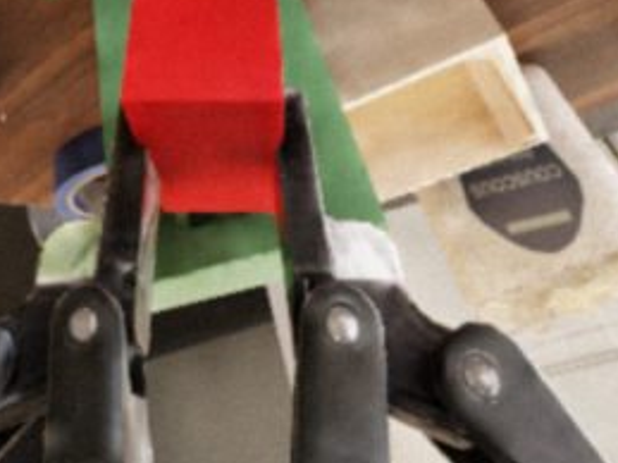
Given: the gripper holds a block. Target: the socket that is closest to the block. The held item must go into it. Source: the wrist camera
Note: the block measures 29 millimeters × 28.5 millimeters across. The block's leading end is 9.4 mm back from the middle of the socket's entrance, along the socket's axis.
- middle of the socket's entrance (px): [225, 156]
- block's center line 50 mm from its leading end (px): [206, 59]
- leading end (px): [220, 158]

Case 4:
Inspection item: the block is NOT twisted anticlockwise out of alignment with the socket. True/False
True

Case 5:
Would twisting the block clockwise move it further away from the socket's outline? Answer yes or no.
Yes

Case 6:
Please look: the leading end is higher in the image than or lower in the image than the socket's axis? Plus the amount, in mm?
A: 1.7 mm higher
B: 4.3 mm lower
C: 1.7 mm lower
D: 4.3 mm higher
B

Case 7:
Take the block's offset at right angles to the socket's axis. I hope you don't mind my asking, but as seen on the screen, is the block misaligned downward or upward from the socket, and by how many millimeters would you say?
Downward, 4.3 mm

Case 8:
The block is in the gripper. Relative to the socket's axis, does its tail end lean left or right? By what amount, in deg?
right, 11°

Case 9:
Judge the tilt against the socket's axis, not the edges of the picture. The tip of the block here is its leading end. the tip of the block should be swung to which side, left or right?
right
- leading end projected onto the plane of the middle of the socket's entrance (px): [228, 170]
